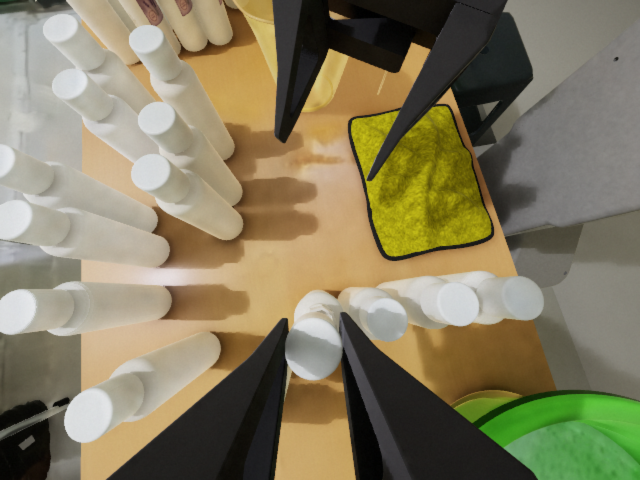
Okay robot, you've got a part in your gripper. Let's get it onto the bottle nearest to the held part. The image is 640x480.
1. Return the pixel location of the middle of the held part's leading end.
x=314, y=337

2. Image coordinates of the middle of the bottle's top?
x=320, y=324

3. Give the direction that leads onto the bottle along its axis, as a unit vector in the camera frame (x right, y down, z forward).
[-0.02, 0.20, 0.98]

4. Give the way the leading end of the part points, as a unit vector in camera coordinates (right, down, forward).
[-0.01, 0.20, 0.98]

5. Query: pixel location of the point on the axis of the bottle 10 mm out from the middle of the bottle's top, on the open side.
x=320, y=327

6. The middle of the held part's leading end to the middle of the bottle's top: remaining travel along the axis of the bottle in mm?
Unclear from nearly end-on: about 4 to 19 mm. A look from the side would help.

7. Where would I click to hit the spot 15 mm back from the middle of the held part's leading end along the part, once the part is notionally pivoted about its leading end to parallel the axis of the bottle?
x=314, y=344

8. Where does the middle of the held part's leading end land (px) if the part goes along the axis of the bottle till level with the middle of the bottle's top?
x=314, y=330

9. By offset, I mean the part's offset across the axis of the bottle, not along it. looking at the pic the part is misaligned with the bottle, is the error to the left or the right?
to the left

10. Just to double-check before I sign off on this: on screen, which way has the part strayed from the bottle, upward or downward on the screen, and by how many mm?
Downward, 3.3 mm

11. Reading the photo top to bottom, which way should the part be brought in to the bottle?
Toward the top
